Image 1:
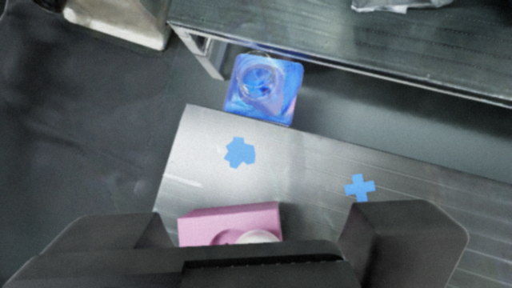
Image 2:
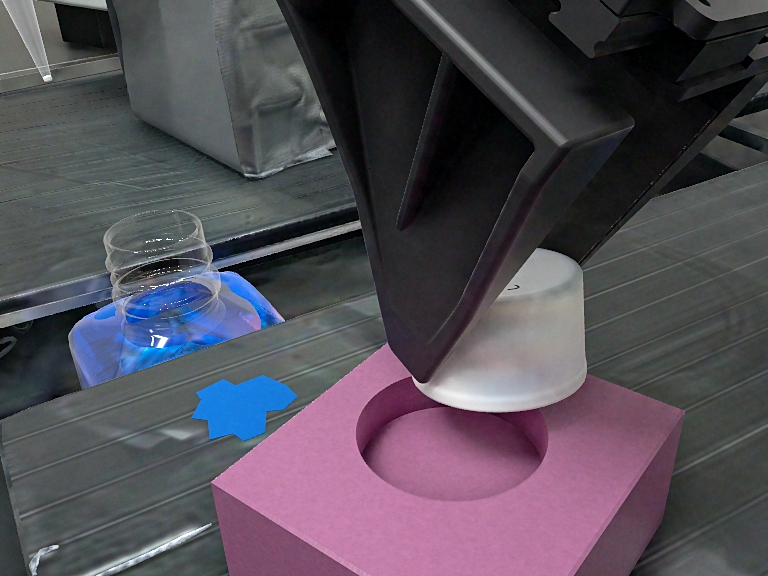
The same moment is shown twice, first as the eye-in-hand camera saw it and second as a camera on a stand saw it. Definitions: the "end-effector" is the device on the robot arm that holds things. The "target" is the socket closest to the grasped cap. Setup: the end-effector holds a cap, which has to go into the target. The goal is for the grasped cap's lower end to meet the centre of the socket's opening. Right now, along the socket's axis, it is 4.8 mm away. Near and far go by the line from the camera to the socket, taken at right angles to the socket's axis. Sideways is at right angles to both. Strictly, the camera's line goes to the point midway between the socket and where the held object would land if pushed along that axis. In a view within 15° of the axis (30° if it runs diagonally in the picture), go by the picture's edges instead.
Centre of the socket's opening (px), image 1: [233, 257]
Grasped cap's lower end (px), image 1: [258, 259]
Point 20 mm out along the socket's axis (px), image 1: [227, 270]
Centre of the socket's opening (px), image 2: [451, 429]
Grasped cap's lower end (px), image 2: [497, 371]
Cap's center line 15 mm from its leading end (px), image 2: [496, 312]
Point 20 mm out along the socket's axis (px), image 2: [452, 357]
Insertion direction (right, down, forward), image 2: [0.03, 0.85, 0.53]
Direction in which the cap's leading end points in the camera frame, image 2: [0.08, 0.94, 0.34]
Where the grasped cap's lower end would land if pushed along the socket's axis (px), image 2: [497, 387]
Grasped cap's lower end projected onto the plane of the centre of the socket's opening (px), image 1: [258, 256]

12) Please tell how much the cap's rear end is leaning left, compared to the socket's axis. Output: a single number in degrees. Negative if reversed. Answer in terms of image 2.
+4

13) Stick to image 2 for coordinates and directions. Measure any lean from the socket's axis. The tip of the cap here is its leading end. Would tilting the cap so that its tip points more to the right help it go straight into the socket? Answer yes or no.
no

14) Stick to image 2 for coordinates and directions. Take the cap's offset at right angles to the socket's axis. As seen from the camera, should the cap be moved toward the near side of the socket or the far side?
near

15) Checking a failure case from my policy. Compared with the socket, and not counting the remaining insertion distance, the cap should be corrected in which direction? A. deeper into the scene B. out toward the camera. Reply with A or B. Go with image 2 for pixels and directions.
B

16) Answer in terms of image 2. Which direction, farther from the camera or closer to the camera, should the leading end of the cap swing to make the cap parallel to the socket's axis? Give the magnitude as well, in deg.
Farther, 12°

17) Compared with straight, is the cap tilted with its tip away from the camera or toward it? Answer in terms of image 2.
It's tilted with its tip toward the camera.

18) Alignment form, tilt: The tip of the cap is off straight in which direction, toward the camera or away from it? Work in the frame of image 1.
The tip is off straight by 12° away from the camera.

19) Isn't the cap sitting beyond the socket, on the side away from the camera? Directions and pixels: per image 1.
No

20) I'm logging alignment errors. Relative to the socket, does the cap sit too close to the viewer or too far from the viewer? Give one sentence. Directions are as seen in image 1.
It sits too close to the viewer.
